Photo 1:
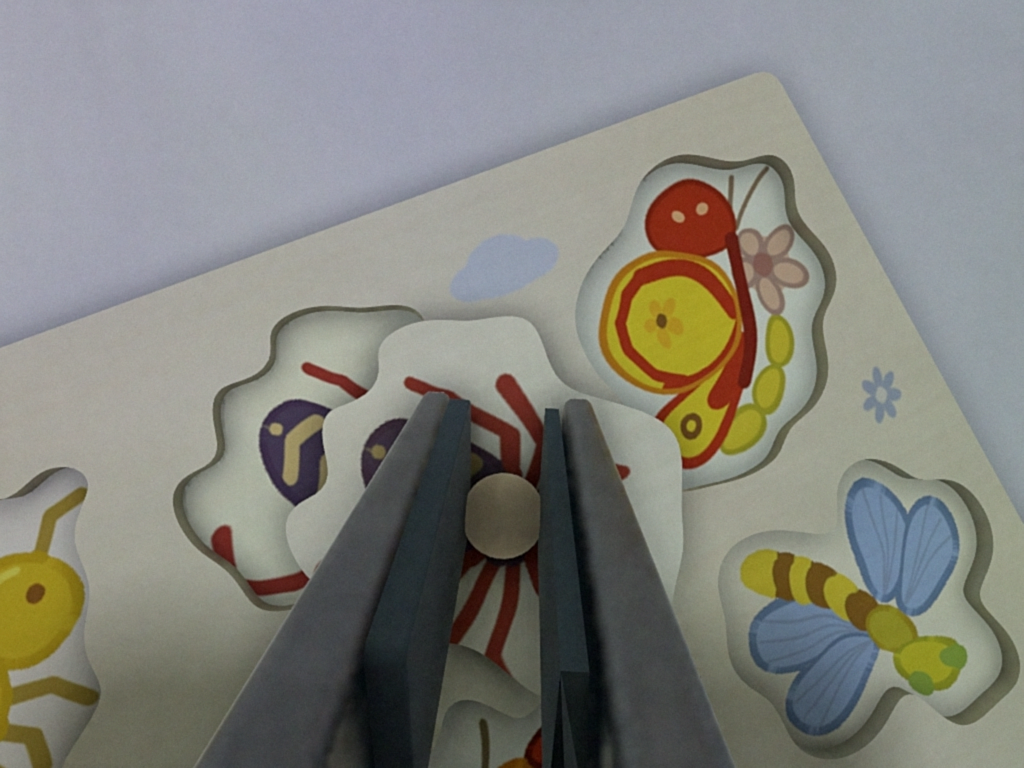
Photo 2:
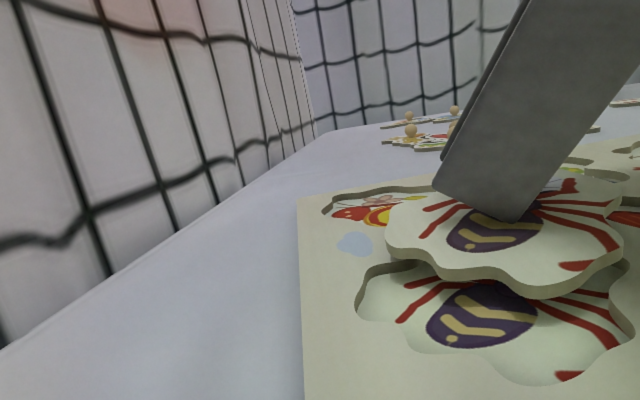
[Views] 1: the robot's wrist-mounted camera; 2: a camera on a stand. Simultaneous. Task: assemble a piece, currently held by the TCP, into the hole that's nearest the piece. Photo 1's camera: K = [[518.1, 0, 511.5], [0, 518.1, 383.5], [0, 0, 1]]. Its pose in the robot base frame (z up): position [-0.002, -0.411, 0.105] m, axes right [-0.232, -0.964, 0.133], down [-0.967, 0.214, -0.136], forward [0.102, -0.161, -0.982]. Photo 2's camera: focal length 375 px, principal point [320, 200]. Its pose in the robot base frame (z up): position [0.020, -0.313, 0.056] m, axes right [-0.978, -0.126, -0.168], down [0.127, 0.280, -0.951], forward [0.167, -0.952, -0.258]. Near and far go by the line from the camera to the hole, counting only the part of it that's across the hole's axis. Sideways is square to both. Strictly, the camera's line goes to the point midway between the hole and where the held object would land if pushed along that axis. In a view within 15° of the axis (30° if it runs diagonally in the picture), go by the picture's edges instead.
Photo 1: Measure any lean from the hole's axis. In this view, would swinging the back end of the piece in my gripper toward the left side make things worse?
Yes

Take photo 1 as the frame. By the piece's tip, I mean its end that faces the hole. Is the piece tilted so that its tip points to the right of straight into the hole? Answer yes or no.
yes

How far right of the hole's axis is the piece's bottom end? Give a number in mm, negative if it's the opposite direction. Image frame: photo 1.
20.0

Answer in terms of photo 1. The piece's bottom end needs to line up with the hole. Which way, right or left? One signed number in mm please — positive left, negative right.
20.0

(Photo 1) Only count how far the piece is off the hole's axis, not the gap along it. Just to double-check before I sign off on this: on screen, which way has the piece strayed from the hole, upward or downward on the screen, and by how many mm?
Downward, 4.6 mm

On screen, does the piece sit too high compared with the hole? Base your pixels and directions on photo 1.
No
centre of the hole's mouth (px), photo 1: [376, 474]
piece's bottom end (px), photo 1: [489, 502]
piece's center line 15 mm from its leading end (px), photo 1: [484, 511]
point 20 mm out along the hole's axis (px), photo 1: [358, 478]
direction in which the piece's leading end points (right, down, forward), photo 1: [0.00, 0.14, 0.99]
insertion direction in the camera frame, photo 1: [-0.13, 0.14, 0.98]
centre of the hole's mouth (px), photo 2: [489, 280]
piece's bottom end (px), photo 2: [502, 221]
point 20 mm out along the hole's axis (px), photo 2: [485, 201]
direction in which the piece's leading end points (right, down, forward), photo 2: [0.21, 0.90, 0.38]
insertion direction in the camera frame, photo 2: [0.17, 0.95, 0.26]
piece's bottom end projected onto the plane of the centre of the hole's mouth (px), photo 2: [503, 246]
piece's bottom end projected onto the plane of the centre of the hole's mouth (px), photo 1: [485, 498]
